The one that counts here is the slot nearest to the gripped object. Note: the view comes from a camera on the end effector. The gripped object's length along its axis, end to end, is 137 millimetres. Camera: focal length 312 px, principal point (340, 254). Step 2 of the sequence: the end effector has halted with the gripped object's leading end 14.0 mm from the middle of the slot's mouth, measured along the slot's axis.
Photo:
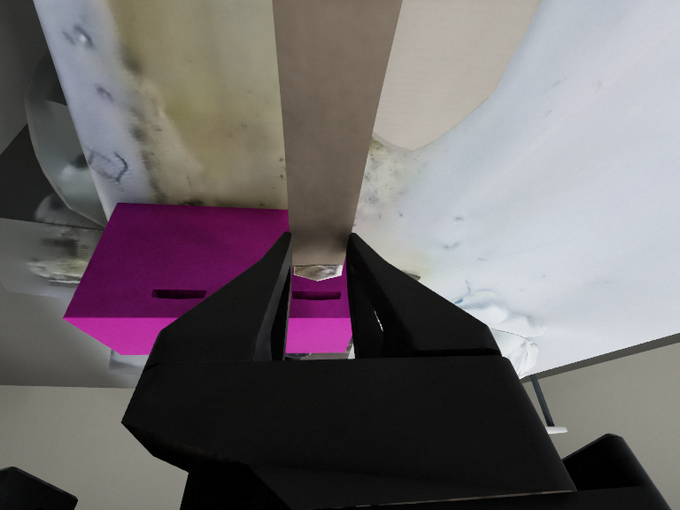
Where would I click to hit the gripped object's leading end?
(317, 279)

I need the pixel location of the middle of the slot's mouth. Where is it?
(316, 295)

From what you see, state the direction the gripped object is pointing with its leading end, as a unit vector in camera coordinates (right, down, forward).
[-0.09, 0.51, 0.86]

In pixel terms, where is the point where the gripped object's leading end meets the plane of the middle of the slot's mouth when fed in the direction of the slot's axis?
(316, 291)

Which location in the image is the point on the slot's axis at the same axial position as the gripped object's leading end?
(317, 283)

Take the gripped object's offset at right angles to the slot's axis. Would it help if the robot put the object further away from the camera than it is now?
No

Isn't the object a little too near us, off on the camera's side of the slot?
No

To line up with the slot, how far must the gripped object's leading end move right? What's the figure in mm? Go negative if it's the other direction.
1

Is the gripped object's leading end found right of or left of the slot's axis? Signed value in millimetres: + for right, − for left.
-1

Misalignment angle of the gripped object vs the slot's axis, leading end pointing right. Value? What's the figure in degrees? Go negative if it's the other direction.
1

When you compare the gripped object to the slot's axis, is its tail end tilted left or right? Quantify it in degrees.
left, 1 degree

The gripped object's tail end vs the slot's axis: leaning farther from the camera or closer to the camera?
closer

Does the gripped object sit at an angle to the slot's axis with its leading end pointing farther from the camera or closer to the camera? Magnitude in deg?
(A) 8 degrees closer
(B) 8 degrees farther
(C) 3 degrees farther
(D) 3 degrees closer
C
